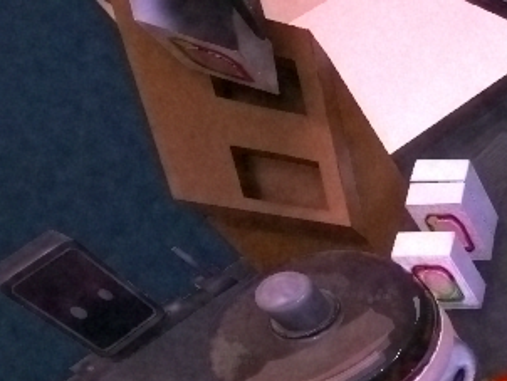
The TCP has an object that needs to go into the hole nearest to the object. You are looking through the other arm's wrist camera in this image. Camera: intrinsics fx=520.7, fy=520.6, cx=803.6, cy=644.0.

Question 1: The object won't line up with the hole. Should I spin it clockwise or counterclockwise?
Spin it 5° counterclockwise.
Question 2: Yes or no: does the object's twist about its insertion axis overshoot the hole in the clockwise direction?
Yes
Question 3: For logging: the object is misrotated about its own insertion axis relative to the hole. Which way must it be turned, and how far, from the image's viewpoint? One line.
counterclockwise 5 degrees
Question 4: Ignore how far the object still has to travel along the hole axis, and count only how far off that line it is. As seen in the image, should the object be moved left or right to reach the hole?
Right
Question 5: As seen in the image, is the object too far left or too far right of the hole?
Too far left
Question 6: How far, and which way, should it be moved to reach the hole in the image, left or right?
6.8 mm right
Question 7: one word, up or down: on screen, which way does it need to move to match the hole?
down
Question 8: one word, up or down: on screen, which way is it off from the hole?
up
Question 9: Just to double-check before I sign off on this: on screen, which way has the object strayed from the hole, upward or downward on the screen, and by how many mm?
Upward, 6.2 mm
